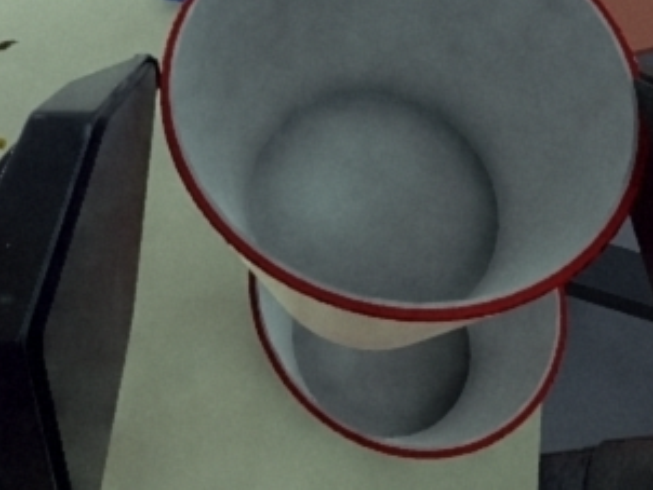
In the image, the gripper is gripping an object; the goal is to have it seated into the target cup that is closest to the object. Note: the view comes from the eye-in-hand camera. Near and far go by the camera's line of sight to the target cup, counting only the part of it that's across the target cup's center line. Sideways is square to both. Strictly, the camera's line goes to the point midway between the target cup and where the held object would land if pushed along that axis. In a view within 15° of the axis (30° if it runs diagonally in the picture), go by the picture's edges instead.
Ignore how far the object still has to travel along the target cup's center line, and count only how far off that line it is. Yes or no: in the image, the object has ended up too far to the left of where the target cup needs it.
Yes
